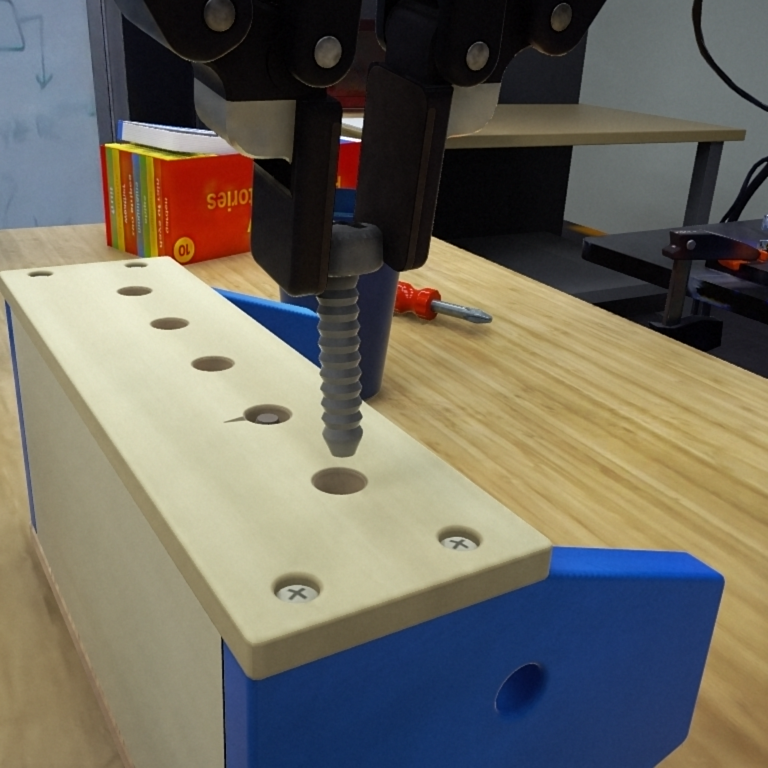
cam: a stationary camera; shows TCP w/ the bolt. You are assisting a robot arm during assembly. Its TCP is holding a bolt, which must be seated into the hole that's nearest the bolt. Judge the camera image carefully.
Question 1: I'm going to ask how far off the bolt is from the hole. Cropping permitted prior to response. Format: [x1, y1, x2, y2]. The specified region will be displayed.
[200, 330, 500, 630]
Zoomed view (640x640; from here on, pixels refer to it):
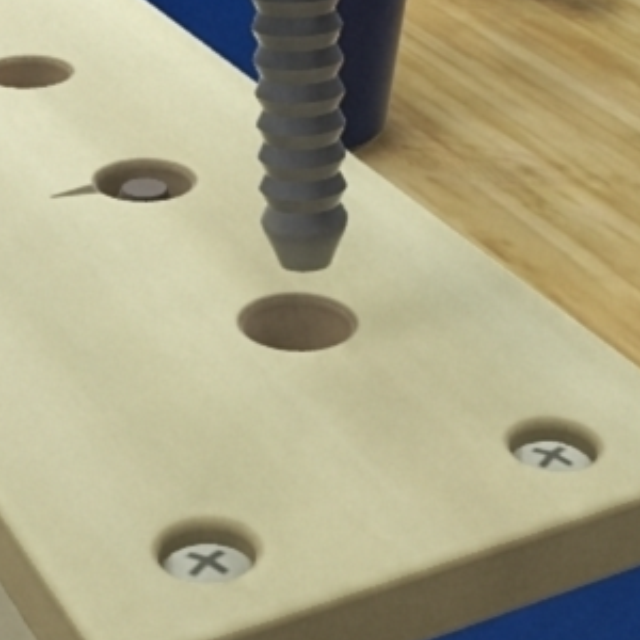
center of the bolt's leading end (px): (305, 262)
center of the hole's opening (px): (297, 320)
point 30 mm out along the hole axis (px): (306, 63)
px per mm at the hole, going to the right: 9.2
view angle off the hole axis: 61 degrees
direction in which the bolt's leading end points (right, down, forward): [0.02, 0.96, 0.29]
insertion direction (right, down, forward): [-0.05, 0.92, 0.39]
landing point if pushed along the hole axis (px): (302, 344)
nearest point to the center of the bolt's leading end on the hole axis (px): (300, 239)
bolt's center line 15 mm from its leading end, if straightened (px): (310, 130)
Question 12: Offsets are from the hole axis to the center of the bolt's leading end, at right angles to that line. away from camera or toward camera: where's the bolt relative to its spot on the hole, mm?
toward camera, 5.2 mm
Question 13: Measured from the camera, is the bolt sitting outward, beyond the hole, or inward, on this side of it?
Inward
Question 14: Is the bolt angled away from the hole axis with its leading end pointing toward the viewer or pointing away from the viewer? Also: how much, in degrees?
toward, 6 degrees
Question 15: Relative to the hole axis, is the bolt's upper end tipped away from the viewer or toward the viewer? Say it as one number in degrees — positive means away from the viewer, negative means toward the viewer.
6
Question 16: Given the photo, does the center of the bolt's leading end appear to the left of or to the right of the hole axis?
right
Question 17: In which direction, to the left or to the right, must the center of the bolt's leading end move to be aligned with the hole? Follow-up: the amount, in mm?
left, 0.7 mm
